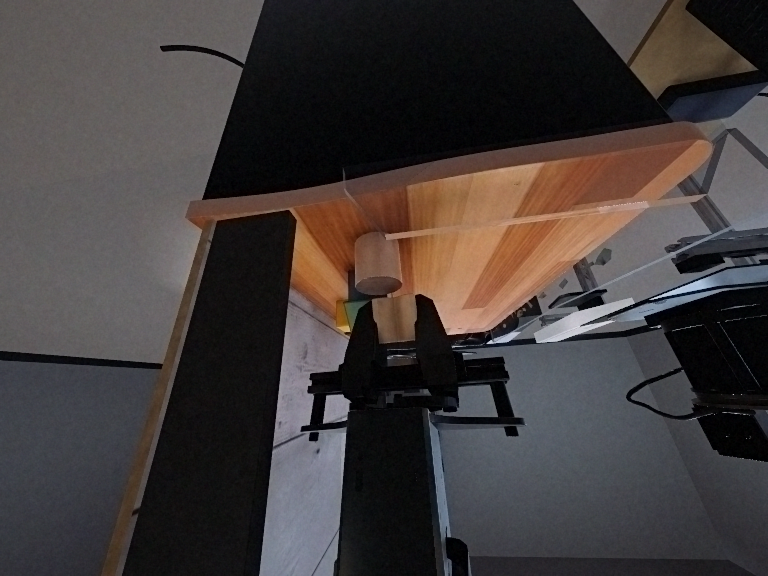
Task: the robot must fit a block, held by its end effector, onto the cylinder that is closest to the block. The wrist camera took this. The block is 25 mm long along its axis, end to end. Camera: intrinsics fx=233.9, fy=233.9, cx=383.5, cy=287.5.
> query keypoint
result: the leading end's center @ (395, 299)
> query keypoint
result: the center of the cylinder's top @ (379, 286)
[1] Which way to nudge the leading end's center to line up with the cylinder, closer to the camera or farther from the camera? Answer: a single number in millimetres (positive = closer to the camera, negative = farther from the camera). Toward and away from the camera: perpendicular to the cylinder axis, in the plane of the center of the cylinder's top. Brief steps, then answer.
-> Leading end at (395, 299), cylinder at (379, 286)
Gap along the axis ≈ 8.3 mm
Pushed straight on, it lands at (394, 286)
Its miss has a component of 0.9 px farther from the camera
Scale that way ≈ 0.64 px/mm
Offset = 0.9 / 0.64 = 1.4 mm
Answer: +1.4

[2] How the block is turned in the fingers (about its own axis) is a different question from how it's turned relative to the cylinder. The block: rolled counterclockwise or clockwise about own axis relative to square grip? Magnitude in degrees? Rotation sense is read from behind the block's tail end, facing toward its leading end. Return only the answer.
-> 1° clockwise

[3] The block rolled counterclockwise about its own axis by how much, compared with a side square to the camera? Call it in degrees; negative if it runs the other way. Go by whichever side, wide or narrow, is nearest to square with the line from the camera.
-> +8

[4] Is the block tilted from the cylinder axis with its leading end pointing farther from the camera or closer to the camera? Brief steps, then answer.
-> If it were straight, the block would be seen about 70° from end-on
It's seen about 80° from end-on
Its tail end leans 80 - 70 = 10° farther from the camera, so its leading end points closer to the camera
Answer: closer

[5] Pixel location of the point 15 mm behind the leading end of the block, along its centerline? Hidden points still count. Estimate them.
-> (398, 324)
